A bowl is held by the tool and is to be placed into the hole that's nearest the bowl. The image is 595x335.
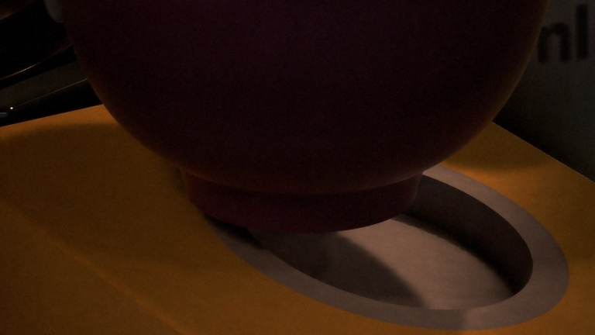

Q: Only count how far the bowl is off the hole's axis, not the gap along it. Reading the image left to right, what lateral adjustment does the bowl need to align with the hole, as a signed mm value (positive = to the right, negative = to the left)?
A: +20.6 mm
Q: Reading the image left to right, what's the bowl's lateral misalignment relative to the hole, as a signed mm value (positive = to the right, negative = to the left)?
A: -20.6 mm
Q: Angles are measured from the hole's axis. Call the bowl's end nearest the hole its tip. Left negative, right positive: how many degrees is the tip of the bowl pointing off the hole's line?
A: 13°
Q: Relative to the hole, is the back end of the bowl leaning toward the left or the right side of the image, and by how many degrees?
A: Toward the left side, 13 degrees
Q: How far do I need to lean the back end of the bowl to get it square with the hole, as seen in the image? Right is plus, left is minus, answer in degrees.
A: 13°
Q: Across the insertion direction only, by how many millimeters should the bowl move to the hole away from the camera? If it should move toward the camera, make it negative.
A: +10.0 mm
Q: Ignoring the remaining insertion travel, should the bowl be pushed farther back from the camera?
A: Yes.
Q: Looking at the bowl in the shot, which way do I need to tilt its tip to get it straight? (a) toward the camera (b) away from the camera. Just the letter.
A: b
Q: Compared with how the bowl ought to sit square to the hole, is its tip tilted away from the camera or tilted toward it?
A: Toward it
